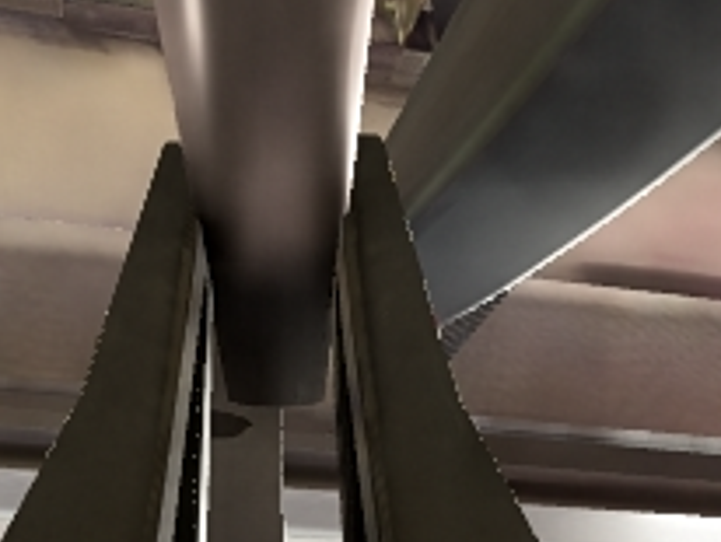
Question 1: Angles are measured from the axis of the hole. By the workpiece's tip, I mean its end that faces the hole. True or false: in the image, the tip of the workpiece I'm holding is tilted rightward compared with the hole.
True
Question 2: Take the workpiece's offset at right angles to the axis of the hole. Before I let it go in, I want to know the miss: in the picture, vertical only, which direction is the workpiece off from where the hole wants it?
Up
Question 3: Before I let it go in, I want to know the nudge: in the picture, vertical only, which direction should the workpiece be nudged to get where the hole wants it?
Down
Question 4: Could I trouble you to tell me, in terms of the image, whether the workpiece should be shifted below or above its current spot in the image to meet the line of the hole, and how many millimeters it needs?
Below, 2.1 mm
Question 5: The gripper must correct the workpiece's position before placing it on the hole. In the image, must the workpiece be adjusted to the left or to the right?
To the left
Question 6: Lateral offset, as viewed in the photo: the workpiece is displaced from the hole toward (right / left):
Right
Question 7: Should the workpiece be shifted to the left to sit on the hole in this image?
Yes
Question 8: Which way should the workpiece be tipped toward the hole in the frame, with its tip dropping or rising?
rising
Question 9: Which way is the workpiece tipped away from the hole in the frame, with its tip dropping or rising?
dropping
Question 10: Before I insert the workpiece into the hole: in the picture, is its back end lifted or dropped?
Lifted
